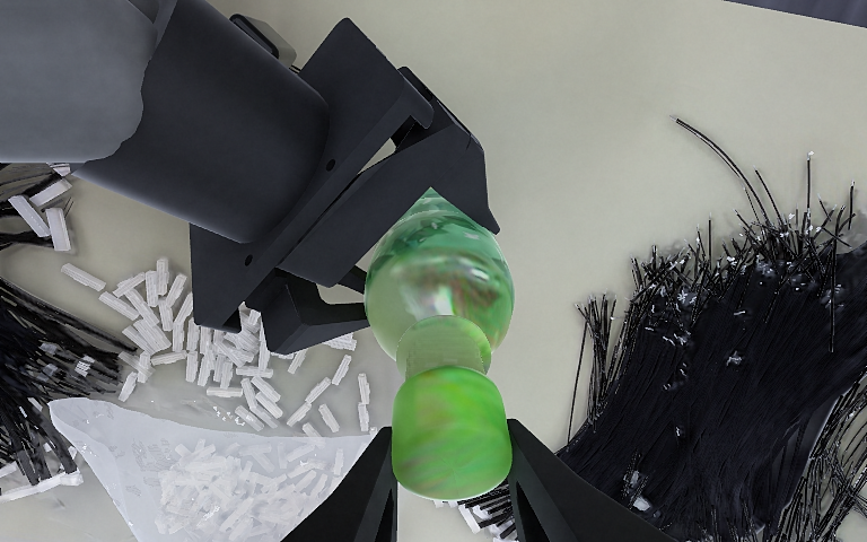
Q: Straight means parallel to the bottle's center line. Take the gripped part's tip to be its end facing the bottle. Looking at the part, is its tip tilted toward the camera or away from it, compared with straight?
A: toward
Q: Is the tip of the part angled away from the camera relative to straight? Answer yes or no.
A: no
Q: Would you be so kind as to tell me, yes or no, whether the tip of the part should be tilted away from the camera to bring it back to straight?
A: Yes
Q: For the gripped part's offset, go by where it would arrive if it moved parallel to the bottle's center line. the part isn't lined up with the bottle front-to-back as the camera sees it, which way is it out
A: forward, toward the camera
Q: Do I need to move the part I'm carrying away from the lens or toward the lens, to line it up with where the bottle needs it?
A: I need to move it away from the lens.
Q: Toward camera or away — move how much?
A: 0.7 mm away from the camera.
